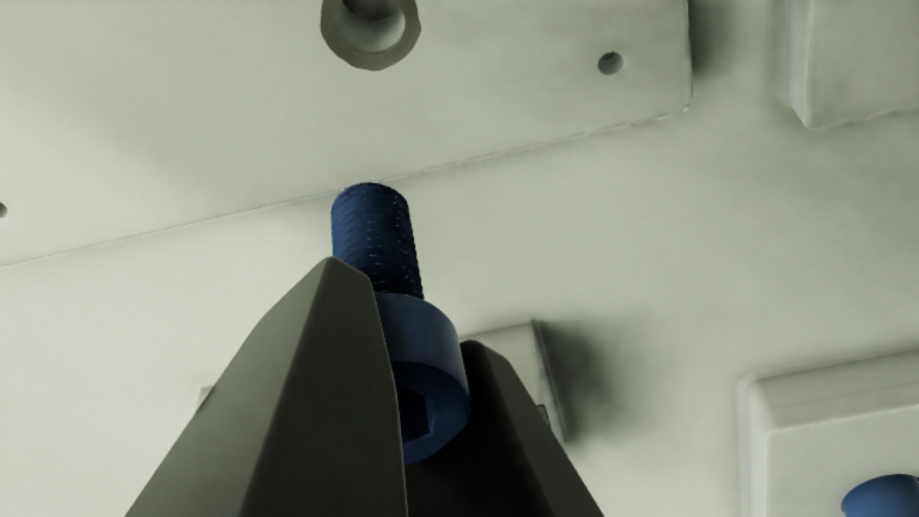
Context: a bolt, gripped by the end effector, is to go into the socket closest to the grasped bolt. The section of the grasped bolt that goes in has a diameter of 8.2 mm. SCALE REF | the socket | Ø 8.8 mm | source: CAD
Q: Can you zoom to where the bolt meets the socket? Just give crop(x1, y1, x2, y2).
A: crop(200, 0, 700, 500)
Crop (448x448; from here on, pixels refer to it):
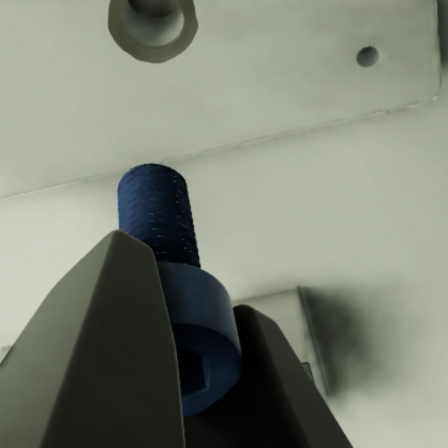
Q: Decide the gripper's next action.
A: Swing the bolt's rear end 5° to the left and 4° further from the camera, pivoting on its leading end. Shift the bolt 1.3 mm to the left and 6.6 mm nearer to the camera. Then push it straight in.
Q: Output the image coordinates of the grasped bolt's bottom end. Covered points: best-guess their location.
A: x=152, y=190
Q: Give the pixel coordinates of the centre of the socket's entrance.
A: x=152, y=21
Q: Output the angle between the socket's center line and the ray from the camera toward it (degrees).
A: 26
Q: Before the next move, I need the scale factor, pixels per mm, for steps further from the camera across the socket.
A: 6.6
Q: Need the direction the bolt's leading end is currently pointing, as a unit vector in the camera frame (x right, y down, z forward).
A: [-0.14, -0.62, 0.77]
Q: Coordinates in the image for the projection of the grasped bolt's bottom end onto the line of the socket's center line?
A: x=143, y=143
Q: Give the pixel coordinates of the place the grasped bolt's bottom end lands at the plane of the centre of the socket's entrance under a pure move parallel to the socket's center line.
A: x=158, y=63
